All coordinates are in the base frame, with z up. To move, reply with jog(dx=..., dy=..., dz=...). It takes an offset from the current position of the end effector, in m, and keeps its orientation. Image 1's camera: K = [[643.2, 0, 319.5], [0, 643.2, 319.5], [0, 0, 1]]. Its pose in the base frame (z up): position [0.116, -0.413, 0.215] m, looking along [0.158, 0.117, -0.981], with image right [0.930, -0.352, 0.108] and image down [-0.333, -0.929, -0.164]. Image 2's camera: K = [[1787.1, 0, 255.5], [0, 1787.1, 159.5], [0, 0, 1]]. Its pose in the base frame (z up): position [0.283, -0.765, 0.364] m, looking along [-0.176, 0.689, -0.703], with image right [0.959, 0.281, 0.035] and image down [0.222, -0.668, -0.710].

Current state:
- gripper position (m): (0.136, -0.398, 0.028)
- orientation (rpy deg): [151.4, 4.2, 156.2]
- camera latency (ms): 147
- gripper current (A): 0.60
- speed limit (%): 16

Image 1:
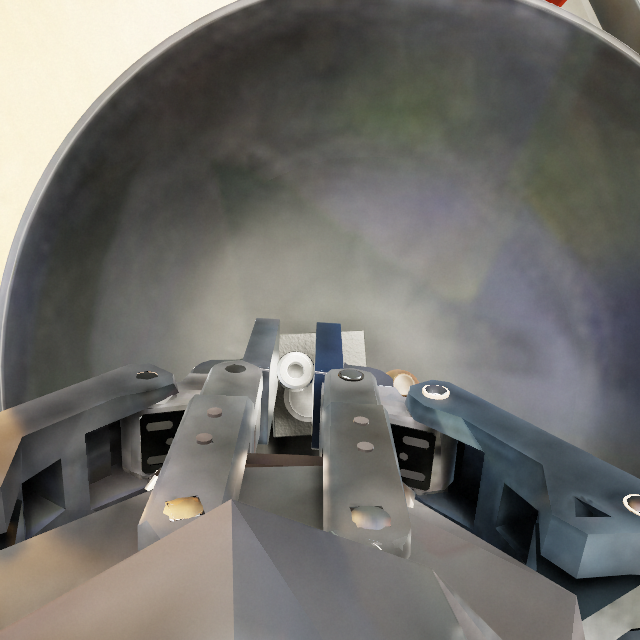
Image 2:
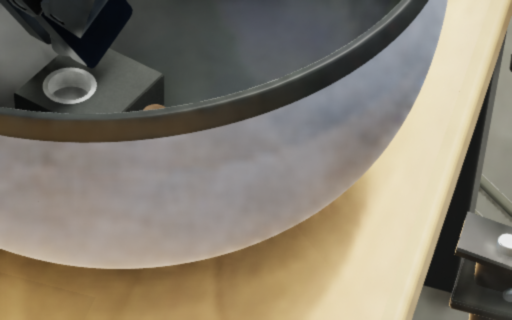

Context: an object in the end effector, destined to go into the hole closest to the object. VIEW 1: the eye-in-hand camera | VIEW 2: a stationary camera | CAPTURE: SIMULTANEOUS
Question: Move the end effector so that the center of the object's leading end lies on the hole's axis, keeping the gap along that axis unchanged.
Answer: jog(dx=0.002, dy=-0.008, dz=0.000)
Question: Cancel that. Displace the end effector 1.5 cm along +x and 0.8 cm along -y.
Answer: jog(dx=0.015, dy=-0.008, dz=0.000)
